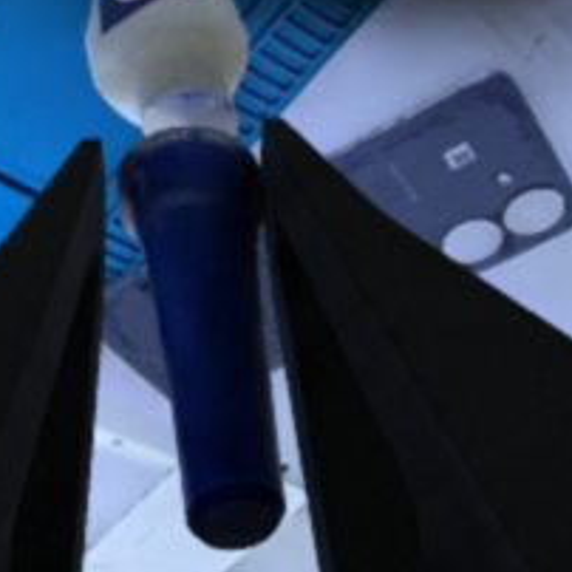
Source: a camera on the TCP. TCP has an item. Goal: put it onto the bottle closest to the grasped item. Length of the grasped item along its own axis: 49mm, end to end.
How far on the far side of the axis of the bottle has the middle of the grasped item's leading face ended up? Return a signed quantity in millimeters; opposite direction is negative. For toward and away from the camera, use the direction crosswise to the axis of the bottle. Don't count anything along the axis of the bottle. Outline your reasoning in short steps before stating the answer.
Leading end at x=187, y=179, bottle at x=190, y=126
Gap along the axis ≈ 19.5 mm
Pushed straight on, it lands at x=178, y=106
Its miss has a component of 20.8 px to the near side
Scale that way ≈ 4.54 px/mm
Offset = 20.8 / 4.54 = 4.6 mm
Answer: -4.6
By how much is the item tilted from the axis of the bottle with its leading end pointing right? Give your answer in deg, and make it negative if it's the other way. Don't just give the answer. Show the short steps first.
Leading end at x=187, y=179
30 mm back along its center line: x=214, y=352
If it were straight, that would be at x=209, y=351
The difference has a component of 4.7 px right
At about 8.47 px/mm, that's 4.7 / 8.47 = 0.6 mm
Its tail end leans asin(0.6 / 30) = 1° that way, so its leading end points left
Answer: -1
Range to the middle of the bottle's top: 13.6 cm
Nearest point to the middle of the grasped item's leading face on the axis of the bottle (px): x=200, y=200
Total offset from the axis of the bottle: 4.9 mm
